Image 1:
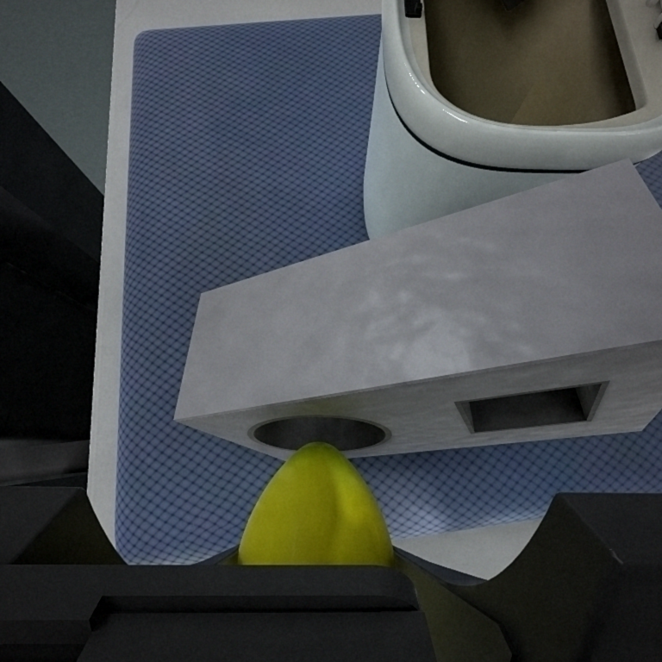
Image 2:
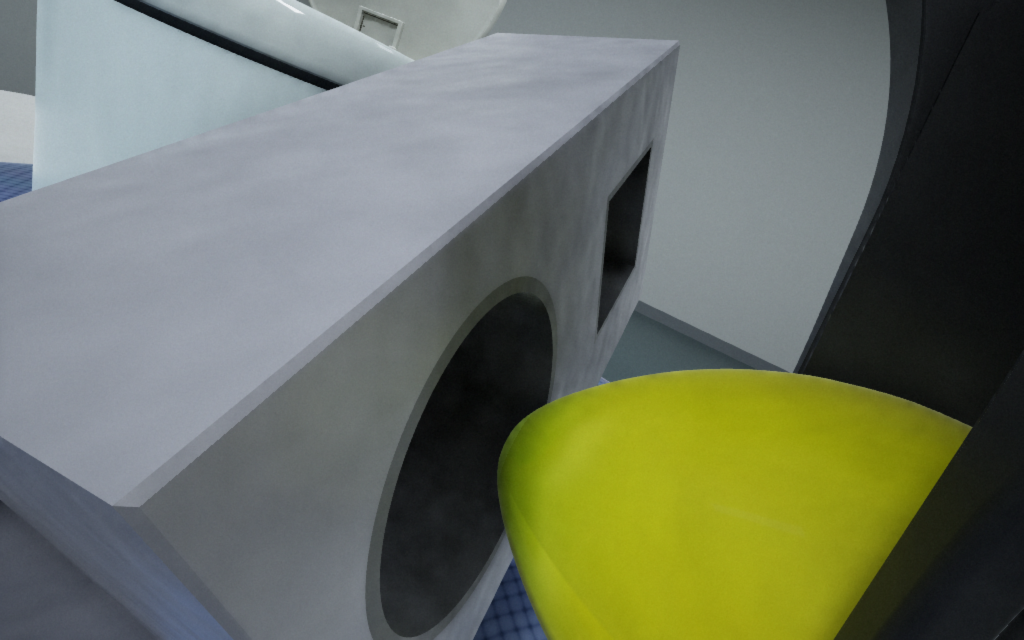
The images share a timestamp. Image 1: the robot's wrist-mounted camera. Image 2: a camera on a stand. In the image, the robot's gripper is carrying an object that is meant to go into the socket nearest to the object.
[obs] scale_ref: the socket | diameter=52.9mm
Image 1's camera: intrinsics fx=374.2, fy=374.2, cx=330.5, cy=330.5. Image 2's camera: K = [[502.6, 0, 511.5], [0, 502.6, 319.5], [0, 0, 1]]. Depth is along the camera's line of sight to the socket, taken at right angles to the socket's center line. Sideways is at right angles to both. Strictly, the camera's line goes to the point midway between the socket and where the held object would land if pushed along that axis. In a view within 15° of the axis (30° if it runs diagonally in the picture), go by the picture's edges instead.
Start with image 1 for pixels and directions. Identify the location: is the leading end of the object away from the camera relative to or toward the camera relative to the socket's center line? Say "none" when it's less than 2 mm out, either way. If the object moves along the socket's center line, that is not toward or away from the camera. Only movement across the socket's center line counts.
Toward
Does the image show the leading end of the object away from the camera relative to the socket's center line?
No
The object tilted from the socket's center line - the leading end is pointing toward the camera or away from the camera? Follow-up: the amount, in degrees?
Toward, 9°
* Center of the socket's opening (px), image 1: (319, 437)
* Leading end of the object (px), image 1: (318, 441)
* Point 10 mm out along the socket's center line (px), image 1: (319, 462)
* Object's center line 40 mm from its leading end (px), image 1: (315, 559)
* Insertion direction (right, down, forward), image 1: [0.00, -0.86, 0.50]
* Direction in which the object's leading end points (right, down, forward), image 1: [0.02, -0.93, 0.37]
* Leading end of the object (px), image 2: (507, 442)
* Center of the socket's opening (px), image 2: (488, 455)
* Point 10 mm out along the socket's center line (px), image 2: (547, 478)
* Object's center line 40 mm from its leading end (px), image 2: (778, 589)
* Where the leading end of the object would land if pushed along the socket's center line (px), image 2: (491, 436)
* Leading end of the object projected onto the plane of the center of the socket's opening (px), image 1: (318, 434)
